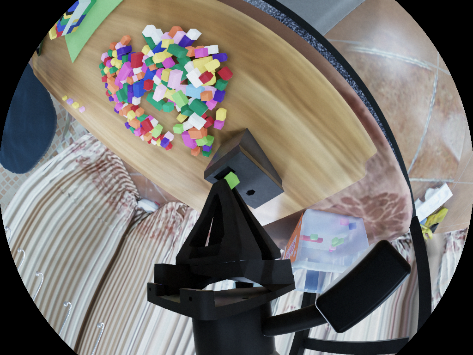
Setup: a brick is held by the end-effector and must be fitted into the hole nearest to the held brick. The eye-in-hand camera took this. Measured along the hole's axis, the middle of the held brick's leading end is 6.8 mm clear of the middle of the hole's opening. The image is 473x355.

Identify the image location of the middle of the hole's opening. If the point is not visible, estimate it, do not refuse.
[224, 174]
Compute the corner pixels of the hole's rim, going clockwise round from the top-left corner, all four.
[213, 177], [228, 166], [235, 171], [221, 182]
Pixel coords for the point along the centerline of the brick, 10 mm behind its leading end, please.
[230, 186]
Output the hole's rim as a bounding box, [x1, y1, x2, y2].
[213, 166, 235, 182]
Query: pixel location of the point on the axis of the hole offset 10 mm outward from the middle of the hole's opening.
[225, 182]
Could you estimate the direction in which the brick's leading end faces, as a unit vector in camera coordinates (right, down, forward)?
[-0.31, -0.63, 0.71]
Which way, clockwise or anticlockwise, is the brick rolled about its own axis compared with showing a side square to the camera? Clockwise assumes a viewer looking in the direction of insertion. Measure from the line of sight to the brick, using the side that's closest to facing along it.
Anticlockwise
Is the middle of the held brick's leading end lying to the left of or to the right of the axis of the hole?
Right
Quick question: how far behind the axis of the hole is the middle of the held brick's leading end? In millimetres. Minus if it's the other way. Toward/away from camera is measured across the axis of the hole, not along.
-0.2
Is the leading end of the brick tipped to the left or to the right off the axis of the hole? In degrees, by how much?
Left, 9 degrees
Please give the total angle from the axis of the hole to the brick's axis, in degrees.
10 degrees
